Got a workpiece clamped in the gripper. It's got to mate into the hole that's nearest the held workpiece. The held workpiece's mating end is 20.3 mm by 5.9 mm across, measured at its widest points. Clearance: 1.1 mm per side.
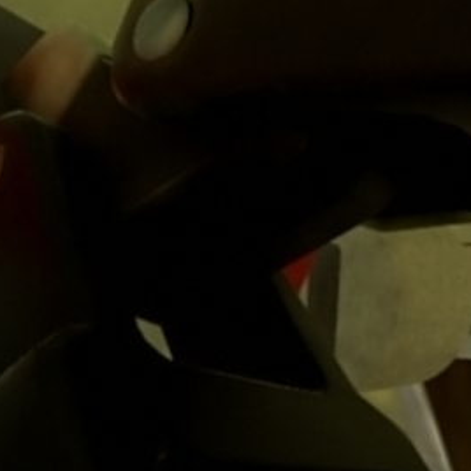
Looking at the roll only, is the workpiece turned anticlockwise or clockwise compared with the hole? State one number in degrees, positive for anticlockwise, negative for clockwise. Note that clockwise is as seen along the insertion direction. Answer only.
-14
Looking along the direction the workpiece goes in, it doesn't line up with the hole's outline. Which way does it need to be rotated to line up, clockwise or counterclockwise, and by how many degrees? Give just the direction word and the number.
counterclockwise 14
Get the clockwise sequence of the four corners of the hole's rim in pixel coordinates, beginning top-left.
(310, 242), (341, 243), (334, 360), (303, 356)
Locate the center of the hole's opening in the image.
(322, 300)
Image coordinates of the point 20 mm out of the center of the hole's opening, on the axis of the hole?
(243, 301)
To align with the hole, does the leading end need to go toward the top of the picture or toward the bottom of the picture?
down
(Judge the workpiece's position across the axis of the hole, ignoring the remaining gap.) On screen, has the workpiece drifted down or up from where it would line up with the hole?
Up
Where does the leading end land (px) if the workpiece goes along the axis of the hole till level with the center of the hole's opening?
(346, 282)
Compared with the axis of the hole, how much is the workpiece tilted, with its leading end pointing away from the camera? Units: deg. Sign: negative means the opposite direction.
7
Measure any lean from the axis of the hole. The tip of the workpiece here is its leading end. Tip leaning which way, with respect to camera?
Away from the camera.
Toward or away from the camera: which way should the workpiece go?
Away from the camera
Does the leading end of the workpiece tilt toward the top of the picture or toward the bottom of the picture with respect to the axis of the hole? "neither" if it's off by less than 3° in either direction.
down
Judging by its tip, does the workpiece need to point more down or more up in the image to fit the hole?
up
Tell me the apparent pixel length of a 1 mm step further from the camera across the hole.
3.9
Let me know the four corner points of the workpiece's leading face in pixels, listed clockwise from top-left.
(301, 230), (326, 238), (285, 336), (261, 325)
